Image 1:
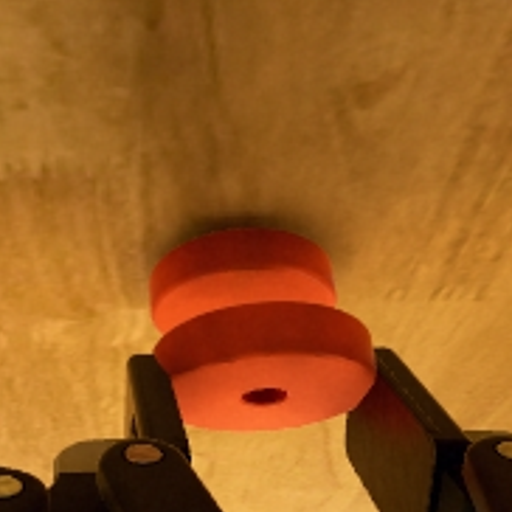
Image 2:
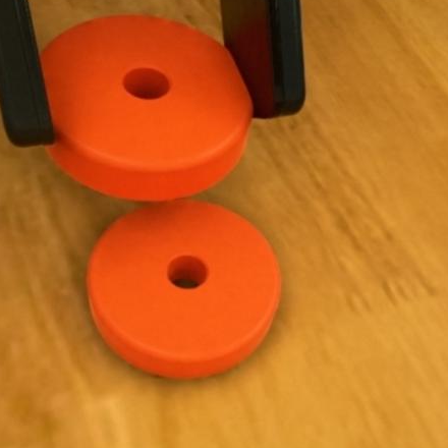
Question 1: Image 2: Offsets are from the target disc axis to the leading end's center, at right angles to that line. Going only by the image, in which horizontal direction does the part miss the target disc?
Leftward
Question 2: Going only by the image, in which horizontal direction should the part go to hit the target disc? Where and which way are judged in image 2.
Rightward
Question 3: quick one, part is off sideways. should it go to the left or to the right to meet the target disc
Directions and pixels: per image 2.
to the right
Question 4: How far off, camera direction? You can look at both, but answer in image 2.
20.0 mm too far from the camera.
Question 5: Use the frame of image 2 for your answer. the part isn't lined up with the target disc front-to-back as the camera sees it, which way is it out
back, away from the camera
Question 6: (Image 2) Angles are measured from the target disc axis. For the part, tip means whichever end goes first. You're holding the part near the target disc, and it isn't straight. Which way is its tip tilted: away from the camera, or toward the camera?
away
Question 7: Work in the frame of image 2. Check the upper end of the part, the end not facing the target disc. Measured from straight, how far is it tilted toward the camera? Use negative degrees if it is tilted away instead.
2°
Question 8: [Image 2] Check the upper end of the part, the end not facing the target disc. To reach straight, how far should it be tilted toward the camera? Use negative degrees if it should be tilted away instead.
-2°
